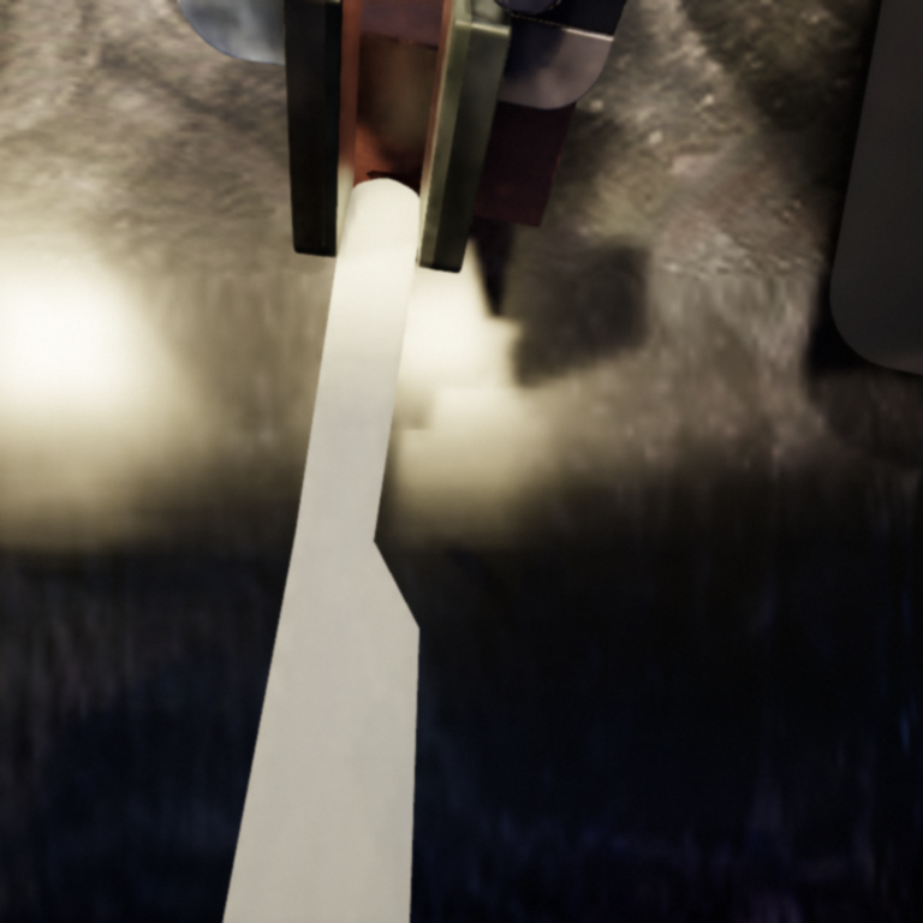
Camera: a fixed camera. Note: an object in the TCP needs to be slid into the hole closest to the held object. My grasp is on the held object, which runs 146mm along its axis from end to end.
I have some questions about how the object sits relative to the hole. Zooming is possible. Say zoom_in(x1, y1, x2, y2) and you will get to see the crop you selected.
zoom_in(200, 20, 590, 410)
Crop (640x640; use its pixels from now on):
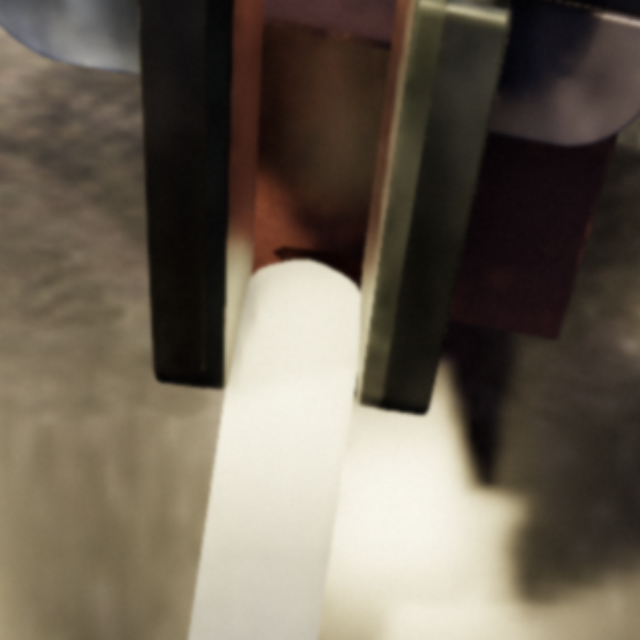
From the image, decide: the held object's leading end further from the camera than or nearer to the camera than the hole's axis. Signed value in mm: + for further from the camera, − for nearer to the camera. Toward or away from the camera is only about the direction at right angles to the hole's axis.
-4
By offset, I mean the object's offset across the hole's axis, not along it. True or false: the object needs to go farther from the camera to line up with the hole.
True
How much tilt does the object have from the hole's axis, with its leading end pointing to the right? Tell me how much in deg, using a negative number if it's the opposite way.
-6
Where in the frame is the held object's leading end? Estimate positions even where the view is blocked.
[306, 266]
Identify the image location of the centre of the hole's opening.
[332, 262]
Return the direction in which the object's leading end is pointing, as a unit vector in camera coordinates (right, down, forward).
[0.00, -0.84, 0.54]
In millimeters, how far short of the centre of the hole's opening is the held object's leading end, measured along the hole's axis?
7 mm
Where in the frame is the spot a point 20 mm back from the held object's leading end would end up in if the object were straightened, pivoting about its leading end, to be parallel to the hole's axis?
[271, 389]
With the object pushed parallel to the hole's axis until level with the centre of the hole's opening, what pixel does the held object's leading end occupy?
[318, 226]
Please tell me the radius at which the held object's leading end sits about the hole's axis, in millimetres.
4
